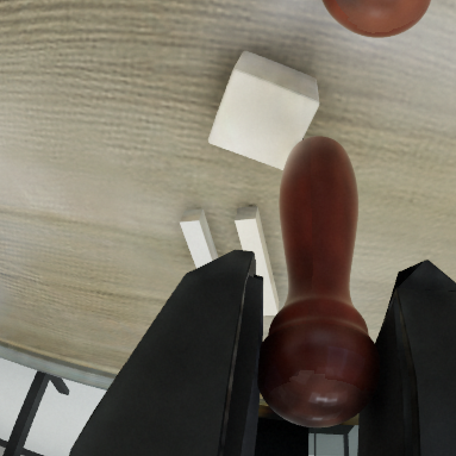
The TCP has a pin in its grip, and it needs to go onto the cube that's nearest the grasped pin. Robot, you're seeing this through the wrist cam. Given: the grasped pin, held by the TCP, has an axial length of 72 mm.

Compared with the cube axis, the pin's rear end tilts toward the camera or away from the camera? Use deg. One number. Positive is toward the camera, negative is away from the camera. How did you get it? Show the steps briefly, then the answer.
Leading end at (318, 162)
50 mm back along its center line: (318, 300)
If it were straight, that would be at (326, 305)
The difference has a component of 4.7 px toward the camera
At about 3.85 px/mm, that's 4.7 / 3.85 = 1.2 mm
Its rear end leans asin(1.2 / 50) = 1° that way, so its leading end points away from the camera
=> 1
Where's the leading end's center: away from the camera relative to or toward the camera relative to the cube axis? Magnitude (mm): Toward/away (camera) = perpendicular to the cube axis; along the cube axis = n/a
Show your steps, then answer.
Leading end at (318, 162), cube at (261, 123)
Gap along the axis ≈ 24.1 mm
Pushed straight on, it lands at (315, 127)
Its miss has a component of 0.0 px away from the camera
Scale that way ≈ 2.78 px/mm
Offset = 0.0 / 2.78 = 0.0 mm
=> 0.0 mm
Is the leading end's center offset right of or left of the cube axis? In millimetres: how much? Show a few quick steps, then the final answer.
Leading end at (318, 162), cube at (261, 123)
Gap along the axis ≈ 24.1 mm
Pushed straight on, it lands at (315, 127)
Its miss has a component of 54.9 px right
Scale that way ≈ 3.06 px/mm
Offset = 54.9 / 3.06 = 17.9 mm
=> 17.9 mm right
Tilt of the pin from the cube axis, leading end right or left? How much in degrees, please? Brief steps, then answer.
Leading end at (318, 162)
50 mm back along its center line: (318, 300)
If it were straight, that would be at (326, 305)
The difference has a component of 8.6 px left
At about 5.81 px/mm, that's 8.6 / 5.81 = 1.5 mm
Its rear end leans asin(1.5 / 50) = 2° that way, so its leading end points right
=> 2° right
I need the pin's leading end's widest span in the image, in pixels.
62
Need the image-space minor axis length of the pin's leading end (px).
55
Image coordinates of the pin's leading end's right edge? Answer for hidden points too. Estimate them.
(348, 166)
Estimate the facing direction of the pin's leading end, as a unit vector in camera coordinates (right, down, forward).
[0.07, -0.60, 0.80]
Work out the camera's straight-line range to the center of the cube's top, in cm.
12.7 cm
